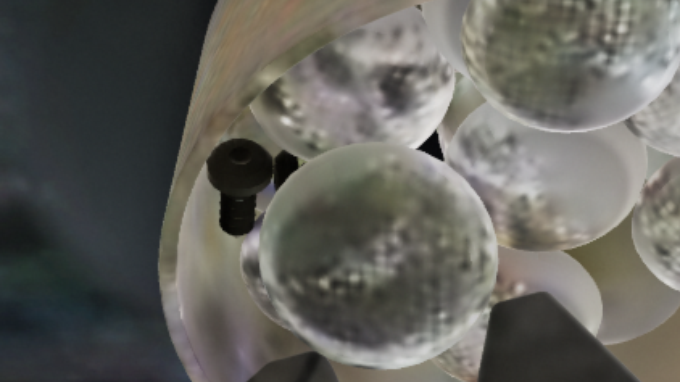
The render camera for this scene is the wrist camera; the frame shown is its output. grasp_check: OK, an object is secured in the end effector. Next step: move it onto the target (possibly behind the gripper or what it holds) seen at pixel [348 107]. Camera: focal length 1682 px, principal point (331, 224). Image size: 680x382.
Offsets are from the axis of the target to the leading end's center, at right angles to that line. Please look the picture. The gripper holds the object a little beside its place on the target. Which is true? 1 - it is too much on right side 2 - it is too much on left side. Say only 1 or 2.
1
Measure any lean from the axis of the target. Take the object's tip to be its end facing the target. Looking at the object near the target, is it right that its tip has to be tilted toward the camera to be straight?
Yes
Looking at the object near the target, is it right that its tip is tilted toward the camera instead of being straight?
No
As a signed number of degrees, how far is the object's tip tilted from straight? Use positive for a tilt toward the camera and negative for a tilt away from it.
-20.9°
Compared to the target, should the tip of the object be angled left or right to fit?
Left.
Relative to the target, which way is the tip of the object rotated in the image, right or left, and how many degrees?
Right, 5.3 degrees
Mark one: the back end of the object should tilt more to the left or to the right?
right
